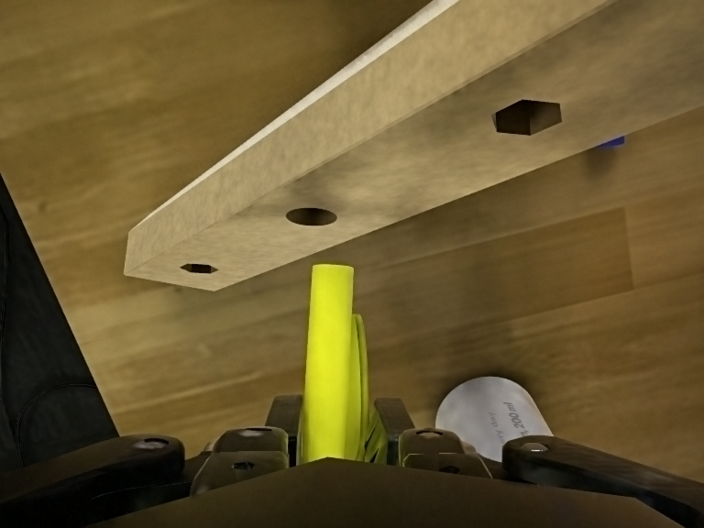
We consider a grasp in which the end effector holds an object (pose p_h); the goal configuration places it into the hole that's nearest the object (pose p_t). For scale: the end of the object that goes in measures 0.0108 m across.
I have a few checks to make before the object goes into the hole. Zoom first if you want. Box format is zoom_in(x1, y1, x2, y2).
zoom_in(210, 120, 470, 380)
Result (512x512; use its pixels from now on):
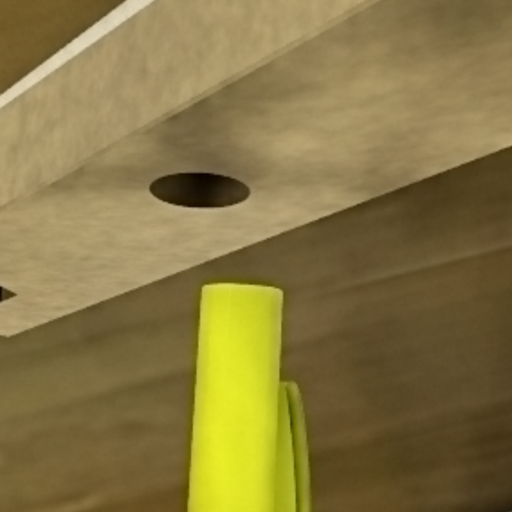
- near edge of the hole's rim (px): (199, 172)

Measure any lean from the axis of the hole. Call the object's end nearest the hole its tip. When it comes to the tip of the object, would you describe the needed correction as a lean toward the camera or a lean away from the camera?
Away

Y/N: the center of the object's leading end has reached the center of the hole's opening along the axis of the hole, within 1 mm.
no
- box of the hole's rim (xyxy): [149, 172, 250, 208]
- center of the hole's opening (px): (199, 191)
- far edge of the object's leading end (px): (241, 292)

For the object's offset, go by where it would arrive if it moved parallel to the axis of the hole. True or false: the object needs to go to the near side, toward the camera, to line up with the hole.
False

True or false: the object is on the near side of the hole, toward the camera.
True

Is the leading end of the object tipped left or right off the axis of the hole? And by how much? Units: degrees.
right, 1°
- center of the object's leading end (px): (242, 287)
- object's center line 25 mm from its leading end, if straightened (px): (236, 477)
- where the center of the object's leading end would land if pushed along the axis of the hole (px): (245, 181)
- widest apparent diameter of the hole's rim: 101 px
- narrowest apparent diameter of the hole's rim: 35 px
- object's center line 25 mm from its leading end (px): (234, 479)
